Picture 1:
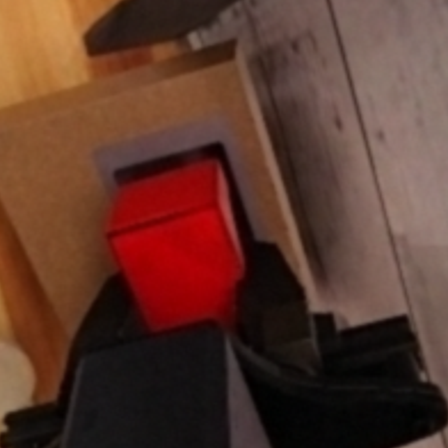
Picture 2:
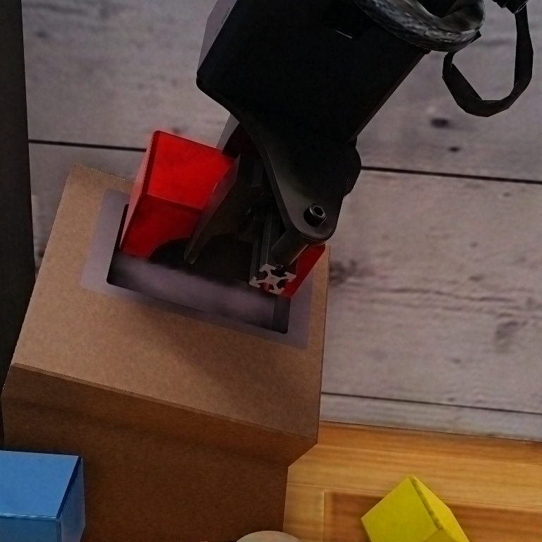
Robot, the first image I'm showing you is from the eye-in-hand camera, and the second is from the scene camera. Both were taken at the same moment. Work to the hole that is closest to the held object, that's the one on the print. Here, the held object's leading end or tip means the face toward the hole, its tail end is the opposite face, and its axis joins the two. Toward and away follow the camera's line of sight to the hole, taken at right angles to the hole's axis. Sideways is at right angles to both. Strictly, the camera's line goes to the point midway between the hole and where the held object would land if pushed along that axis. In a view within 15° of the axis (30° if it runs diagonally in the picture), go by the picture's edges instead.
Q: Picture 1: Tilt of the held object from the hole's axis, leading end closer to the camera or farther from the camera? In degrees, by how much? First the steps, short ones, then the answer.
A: Leading end at [202, 263]
20 mm back along its center line: [200, 299]
If it were straight, that would be at [196, 301]
The difference has a component of 3.0 px closer to the camera
At about 3.11 px/mm, that's 3.0 / 3.11 = 1.0 mm
Its tail end leans asin(1.0 / 20) = 3° that way, so its leading end points farther from the camera
So: Farther, 3°
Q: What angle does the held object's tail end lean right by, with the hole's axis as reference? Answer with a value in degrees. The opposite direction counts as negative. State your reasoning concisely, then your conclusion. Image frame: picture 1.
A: Leading end at [202, 263]
20 mm back along its center line: [200, 299]
If it were straight, that would be at [196, 301]
The difference has a component of 3.5 px right
At about 3.74 px/mm, that's 3.5 / 3.74 = 0.9 mm
Its tail end leans asin(0.9 / 20) = 3° that way, so its leading end points left
So: 3
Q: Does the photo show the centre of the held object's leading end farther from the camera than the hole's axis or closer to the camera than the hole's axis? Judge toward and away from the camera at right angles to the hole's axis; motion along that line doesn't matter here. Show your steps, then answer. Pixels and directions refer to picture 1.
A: Picture 1: leading end at [202, 263], hole at [200, 249]
Picture 2: leading end at [212, 241], hole at [206, 268]
Let g be the gap along the axis, d the offset away from picture 1's camera, and s the offset to the right in picture 1
s ≈ 1.0 mm
In picture 1 it looks 3.9 mm out along the axis: 0.5 g + 0.86 d = 3.9
In picture 2 it looks 8.9 mm out along the axis: 0.59 g - 0.1 d + 0.8 s = 8.9
Solving: g = 13.2 mm, d = -3.1 mm
So: Closer
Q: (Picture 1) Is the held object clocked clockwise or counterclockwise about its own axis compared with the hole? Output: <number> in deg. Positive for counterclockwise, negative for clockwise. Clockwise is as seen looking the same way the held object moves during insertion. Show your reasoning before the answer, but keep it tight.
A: Across its leading end, its midline runs from [155, 276] to [250, 249]
Matched to the hole, that would run from [155, 276] to [250, 250]
So it's rolled about 0°
So: 0
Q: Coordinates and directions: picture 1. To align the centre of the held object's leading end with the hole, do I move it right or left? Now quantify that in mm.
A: Left, 1.0 mm
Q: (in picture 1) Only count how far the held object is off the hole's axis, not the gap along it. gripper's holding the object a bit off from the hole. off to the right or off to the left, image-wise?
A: to the right
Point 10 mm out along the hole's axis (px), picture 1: [198, 266]
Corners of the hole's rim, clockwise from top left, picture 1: [111, 170], [221, 140], [283, 321], [182, 344]
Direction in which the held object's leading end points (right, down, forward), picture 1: [0.00, -0.40, 0.92]
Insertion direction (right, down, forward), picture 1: [0.06, -0.44, 0.90]
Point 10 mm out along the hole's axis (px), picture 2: [215, 254]
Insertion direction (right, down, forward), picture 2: [-0.37, 0.50, 0.78]
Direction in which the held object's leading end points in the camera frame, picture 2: [-0.36, 0.55, 0.75]
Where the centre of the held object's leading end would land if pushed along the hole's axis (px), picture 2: [200, 261]
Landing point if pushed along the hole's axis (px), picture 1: [205, 241]
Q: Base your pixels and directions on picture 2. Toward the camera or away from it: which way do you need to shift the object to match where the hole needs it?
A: Toward
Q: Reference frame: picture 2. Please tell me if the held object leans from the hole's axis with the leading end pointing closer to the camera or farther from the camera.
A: Closer
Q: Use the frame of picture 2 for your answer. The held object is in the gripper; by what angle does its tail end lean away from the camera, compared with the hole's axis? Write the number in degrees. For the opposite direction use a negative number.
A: 3
